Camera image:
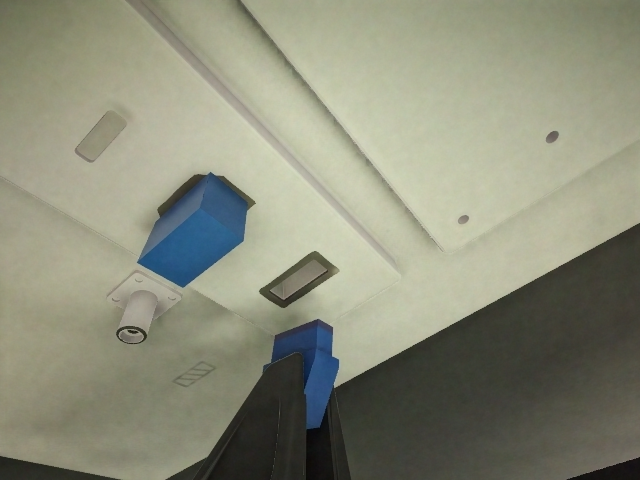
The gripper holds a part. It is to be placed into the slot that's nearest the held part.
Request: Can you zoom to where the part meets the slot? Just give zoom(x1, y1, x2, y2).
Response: zoom(250, 210, 410, 370)
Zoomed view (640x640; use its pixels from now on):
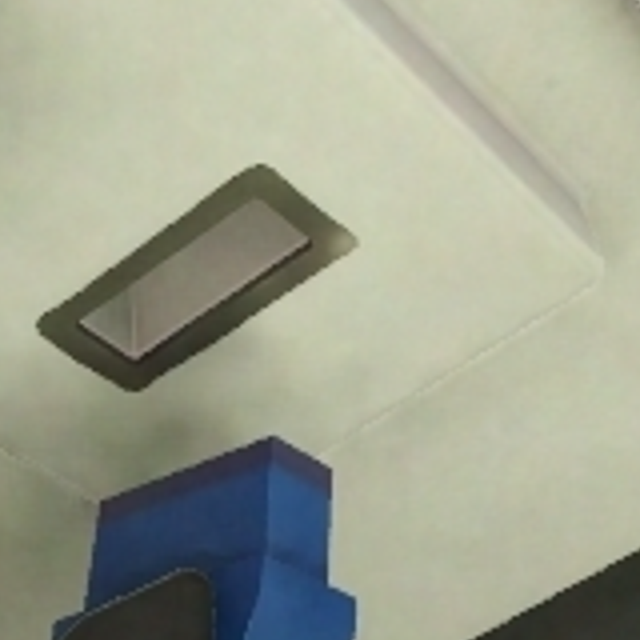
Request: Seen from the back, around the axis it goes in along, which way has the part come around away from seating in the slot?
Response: Counterclockwise
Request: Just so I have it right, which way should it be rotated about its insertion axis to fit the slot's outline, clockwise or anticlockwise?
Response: Clockwise
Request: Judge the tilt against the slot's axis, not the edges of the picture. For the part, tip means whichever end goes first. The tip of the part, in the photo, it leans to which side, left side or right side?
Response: right
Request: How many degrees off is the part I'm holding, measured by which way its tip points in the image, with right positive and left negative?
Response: 11°
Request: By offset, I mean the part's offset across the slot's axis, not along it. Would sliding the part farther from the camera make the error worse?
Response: Yes
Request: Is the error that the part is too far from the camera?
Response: Yes
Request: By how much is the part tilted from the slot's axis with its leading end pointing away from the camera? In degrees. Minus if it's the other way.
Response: -11
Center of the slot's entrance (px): [193, 286]
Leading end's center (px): [213, 485]
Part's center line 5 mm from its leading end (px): [207, 548]
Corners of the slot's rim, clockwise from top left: [70, 326], [257, 194], [317, 245], [135, 369]
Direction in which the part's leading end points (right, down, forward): [0.06, -0.77, 0.64]
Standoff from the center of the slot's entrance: 13.3 mm
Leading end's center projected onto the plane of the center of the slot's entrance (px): [198, 353]
